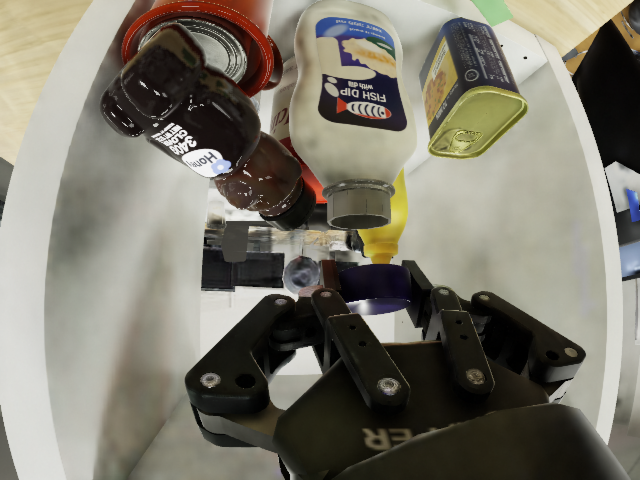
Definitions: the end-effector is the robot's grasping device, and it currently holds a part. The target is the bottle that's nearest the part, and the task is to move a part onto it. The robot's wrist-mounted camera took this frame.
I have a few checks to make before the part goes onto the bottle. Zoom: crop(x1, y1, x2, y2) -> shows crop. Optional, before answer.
crop(300, 190, 450, 340)
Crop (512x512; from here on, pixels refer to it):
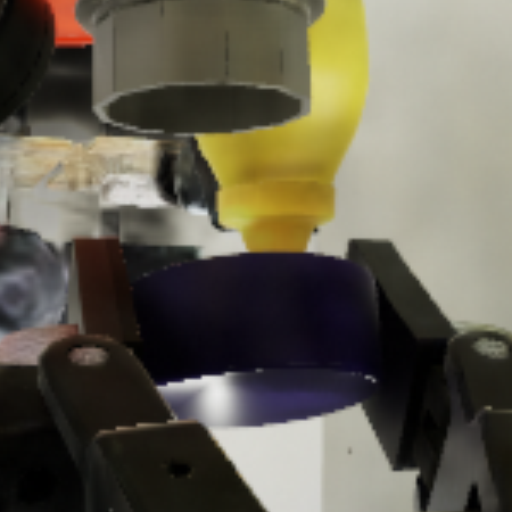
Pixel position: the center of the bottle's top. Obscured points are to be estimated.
(203, 111)
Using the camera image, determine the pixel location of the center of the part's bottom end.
(243, 295)
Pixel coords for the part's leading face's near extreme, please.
(243, 247)
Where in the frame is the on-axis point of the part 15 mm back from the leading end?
(249, 390)
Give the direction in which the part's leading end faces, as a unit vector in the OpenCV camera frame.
[0.00, -0.90, 0.44]
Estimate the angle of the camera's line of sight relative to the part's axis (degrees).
71°
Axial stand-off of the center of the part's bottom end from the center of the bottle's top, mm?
29.4 mm
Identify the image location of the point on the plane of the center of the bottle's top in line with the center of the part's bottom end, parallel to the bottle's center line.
(239, 110)
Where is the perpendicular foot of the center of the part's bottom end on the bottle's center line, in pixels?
(205, 296)
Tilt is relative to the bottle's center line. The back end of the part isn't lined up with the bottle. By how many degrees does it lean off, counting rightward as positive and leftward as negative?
+3°
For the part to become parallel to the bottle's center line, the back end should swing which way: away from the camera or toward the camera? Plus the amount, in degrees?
away, 15°
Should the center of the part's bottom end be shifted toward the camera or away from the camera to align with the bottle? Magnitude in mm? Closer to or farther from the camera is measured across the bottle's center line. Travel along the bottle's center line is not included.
Unclear from this view: probably between 8.0 mm toward and 2.0 mm away. I'd look again from closer, or from another side.
